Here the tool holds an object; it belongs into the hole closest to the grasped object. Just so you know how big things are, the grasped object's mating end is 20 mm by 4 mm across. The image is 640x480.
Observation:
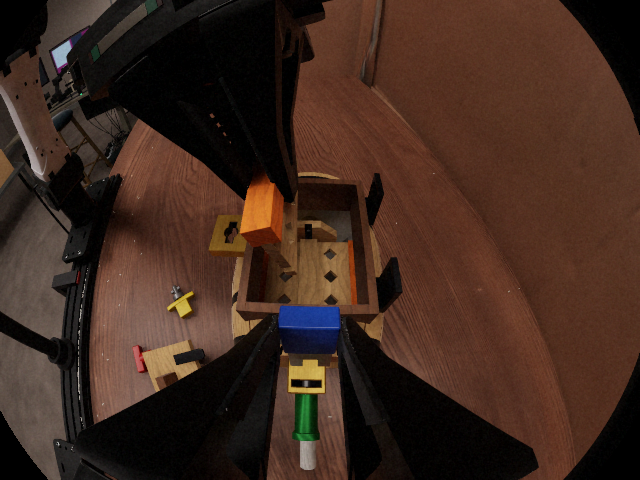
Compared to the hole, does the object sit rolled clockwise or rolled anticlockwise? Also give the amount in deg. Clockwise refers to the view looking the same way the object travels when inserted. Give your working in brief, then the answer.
Across its bottom, its midline runs from [292, 364] to [328, 364]
Matched to the hole, that would run from [292, 364] to [328, 364]
So it's rolled about 0°
Final answer: 0°

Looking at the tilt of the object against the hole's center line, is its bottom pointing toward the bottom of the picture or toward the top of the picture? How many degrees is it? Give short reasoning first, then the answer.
Bottom at [310, 364]
50 mm back along its center line: [309, 317]
If it were straight, that would be at [312, 352]
The difference has a component of 35.5 px toward the top of the picture
At about 2.8 px/mm, that's 35.5 / 2.8 = 12.7 mm
Its top leans asin(12.7 / 50) = 15° that way, so its bottom points toward the bottom of the picture
Final answer: down, 15°

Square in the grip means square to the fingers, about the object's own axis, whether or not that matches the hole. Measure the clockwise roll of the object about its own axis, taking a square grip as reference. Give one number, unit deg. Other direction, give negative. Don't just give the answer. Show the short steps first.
Across its bottom, its midline runs from [292, 364] to [328, 364]
Square in the fingers, that would run from [292, 364] to [328, 365]
So it's rolled about 1° anticlockwise
Final answer: -1

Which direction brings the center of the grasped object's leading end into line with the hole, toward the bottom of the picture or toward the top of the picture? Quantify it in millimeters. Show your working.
Bottom at [310, 364], hole at [306, 383]
Gap along the axis ≈ 53.9 mm
Pushed straight in, it lands at [309, 370]
Its miss has a component of 12.8 px toward the top of the picture
Scale that way ≈ 1.32 px/mm
Offset = 12.8 / 1.32 = 9.7 mm
Final answer: down, 9.7 mm

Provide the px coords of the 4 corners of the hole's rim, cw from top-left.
[291, 379], [321, 380], [321, 387], [291, 386]

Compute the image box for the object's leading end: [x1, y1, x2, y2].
[291, 361, 328, 367]

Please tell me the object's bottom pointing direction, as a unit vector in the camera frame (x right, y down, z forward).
[-0.03, 0.74, 0.67]

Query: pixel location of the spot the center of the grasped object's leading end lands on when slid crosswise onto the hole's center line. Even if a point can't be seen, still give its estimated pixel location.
[306, 382]
